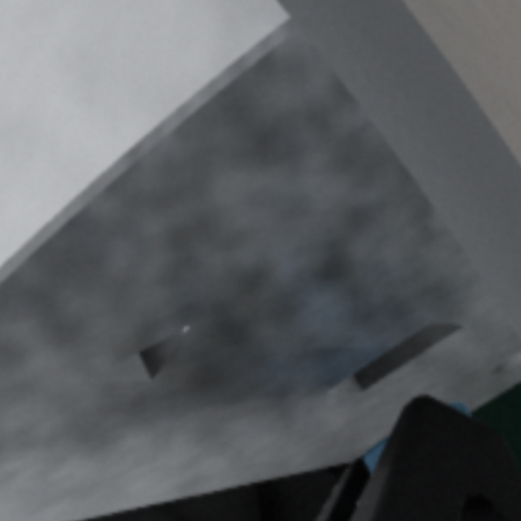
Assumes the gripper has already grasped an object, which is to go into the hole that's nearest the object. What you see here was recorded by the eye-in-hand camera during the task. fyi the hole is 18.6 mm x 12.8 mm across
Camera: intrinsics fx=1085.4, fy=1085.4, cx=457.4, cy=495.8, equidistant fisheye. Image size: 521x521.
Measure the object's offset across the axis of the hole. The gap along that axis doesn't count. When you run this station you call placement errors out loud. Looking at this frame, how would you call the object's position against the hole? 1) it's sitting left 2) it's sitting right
1
